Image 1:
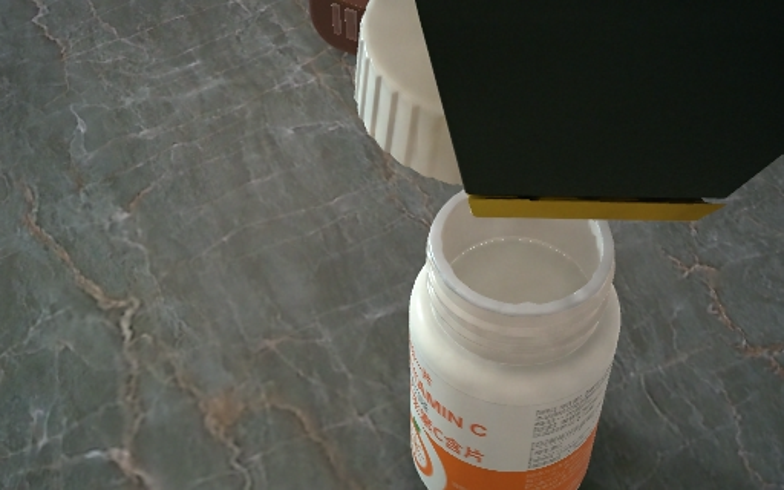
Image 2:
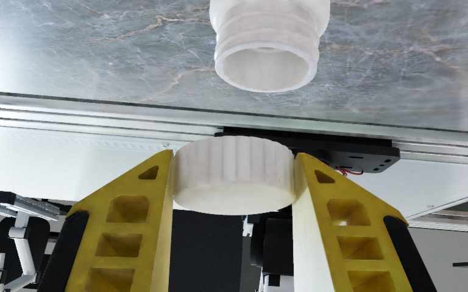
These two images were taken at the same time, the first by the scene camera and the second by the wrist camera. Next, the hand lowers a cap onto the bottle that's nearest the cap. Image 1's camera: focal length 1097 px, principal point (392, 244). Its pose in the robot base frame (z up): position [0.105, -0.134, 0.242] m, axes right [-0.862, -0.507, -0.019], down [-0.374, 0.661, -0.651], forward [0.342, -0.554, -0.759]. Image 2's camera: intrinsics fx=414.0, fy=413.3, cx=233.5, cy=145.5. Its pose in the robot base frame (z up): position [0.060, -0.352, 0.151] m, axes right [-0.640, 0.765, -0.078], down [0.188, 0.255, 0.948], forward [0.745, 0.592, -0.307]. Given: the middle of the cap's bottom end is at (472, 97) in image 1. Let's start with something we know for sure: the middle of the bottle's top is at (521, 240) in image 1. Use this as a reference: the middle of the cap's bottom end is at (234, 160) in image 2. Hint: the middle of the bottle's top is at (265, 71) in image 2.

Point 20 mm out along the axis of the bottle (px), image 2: (262, 124)

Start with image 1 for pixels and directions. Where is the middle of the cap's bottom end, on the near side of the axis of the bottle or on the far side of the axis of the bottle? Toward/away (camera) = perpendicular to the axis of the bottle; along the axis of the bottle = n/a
Far side

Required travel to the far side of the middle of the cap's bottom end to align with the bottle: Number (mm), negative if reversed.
-5.7
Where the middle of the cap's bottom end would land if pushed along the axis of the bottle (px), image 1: (466, 214)
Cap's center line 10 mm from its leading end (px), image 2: (234, 187)
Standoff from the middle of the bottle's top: 30.7 mm
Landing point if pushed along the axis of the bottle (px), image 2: (240, 81)

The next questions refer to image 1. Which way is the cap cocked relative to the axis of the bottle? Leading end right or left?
Left

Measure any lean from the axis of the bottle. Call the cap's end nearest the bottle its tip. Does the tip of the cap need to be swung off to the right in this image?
Yes.

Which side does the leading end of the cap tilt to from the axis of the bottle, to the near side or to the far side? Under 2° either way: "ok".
Far side

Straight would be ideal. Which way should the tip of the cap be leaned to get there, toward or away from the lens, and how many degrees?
Toward the lens, 3°
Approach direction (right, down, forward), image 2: [0.08, -0.95, 0.31]
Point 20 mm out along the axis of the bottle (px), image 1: (529, 167)
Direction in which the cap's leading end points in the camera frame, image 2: [0.00, -0.92, 0.39]
